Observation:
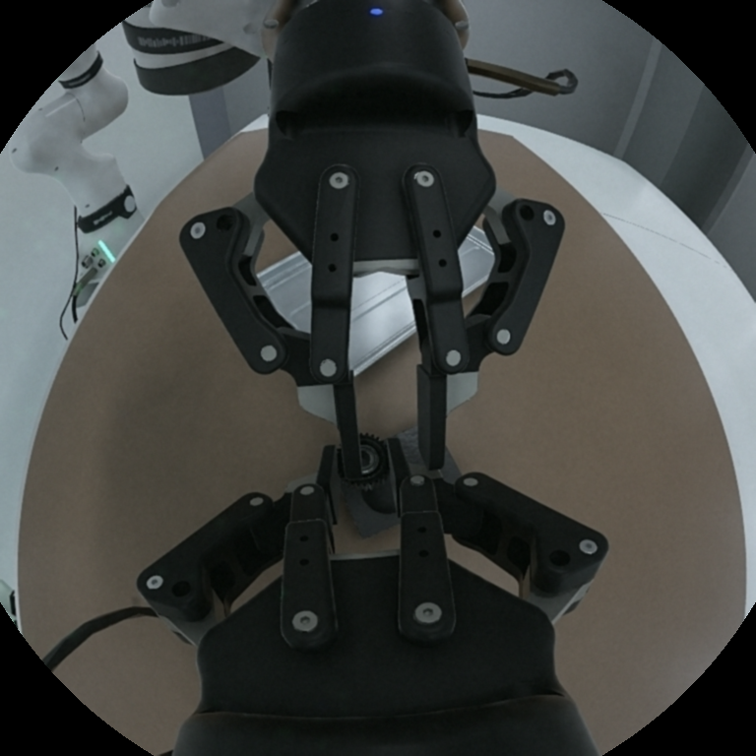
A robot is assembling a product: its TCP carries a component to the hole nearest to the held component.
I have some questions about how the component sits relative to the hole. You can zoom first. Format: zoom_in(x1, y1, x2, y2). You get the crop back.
zoom_in(280, 380, 440, 540)
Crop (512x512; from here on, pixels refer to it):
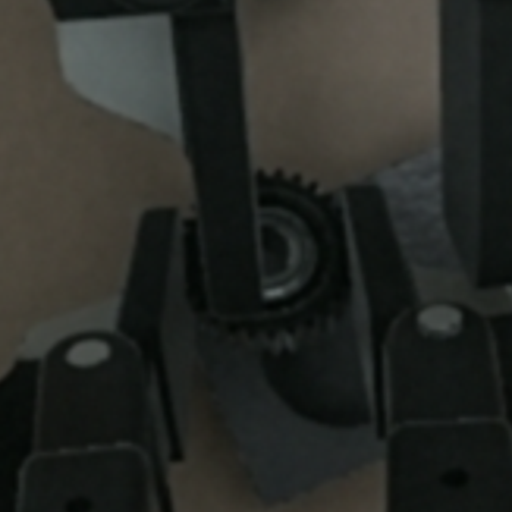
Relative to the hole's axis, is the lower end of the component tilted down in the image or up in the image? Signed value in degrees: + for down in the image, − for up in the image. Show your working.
Lower end at [270, 274]
10 mm back along its center line: [266, 255]
If it were straight, that would be at [268, 260]
The difference has a component of 5.0 px up in the image
At about 6.17 px/mm, that's 5.0 / 6.17 = 0.8 mm
Its back end leans asin(0.8 / 10) = 5° that way, so its lower end points down in the image
Final answer: 5
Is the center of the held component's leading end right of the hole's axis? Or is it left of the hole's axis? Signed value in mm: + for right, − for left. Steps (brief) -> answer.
Lower end at [270, 274], hole at [344, 343]
Gap along the axis ≈ 13.4 mm
Pushed straight in, it lands at [272, 291]
Its miss has a component of 72.4 px left
Scale that way ≈ 5.67 px/mm
Offset = 72.4 / 5.67 = 12.8 mm
Final answer: -12.8
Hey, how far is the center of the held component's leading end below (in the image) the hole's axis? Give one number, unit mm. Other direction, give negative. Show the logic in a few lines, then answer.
Lower end at [270, 274], hole at [344, 343]
Gap along the axis ≈ 13.4 mm
Pushed straight in, it lands at [272, 291]
Its miss has a component of 51.6 px up in the image
Scale that way ≈ 5.47 px/mm
Offset = 51.6 / 5.47 = 9.4 mm
Final answer: -9.4
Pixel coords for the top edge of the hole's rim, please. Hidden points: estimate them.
[343, 261]
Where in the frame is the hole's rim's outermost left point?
[258, 342]
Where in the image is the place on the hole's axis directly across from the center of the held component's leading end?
[348, 330]
